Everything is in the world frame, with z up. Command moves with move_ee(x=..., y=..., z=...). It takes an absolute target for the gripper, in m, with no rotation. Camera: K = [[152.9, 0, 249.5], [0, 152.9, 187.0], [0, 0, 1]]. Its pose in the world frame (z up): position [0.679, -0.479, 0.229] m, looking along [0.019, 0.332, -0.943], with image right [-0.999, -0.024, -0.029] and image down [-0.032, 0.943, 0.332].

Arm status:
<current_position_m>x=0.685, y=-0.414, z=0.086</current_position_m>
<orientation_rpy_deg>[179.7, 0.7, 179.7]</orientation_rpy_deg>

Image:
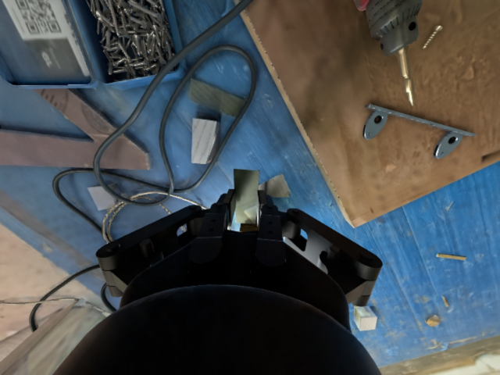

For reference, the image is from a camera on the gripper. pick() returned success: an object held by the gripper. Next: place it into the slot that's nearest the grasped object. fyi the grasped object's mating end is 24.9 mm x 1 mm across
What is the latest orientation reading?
[179.7, 0.7, 179.7]
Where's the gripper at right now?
x=0.685, y=-0.414, z=0.086
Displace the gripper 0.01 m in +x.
move_ee(x=0.695, y=-0.414, z=0.086)
